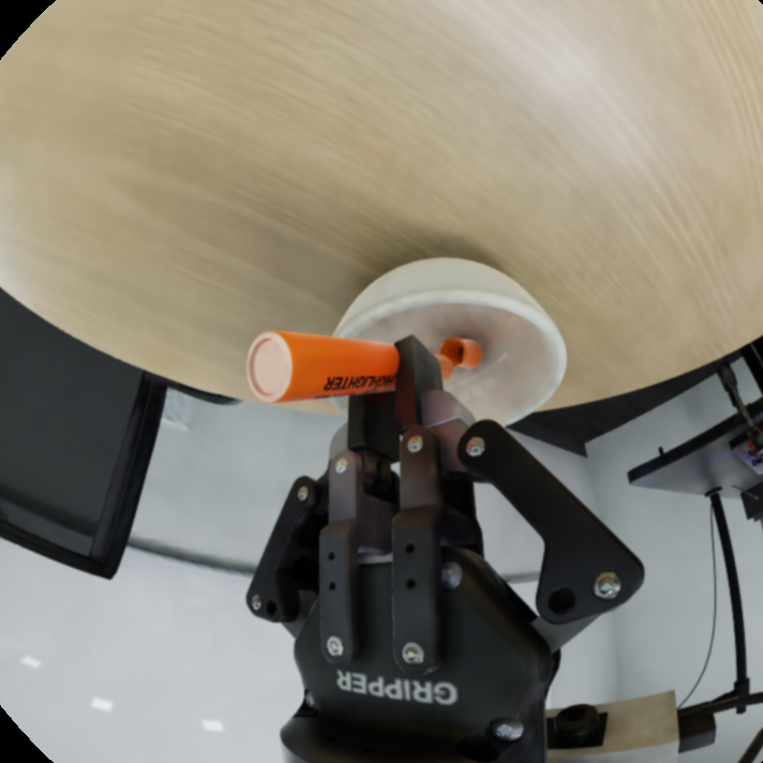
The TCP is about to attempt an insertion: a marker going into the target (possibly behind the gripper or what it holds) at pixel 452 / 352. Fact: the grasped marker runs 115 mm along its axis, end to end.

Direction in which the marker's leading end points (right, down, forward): [0.45, -0.03, 0.89]
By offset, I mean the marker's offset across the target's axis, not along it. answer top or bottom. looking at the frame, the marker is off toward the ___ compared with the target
bottom
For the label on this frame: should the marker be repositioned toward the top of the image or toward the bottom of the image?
Top
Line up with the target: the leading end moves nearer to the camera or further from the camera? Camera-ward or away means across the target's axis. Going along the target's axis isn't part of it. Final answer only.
Further
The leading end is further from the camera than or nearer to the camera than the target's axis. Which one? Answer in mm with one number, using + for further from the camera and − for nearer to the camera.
-7
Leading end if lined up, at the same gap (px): (430, 349)
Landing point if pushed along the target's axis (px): (462, 368)
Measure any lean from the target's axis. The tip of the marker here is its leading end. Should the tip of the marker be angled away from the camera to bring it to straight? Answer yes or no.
no
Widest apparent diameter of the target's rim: 25 px
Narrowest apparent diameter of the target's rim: 23 px
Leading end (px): (441, 367)
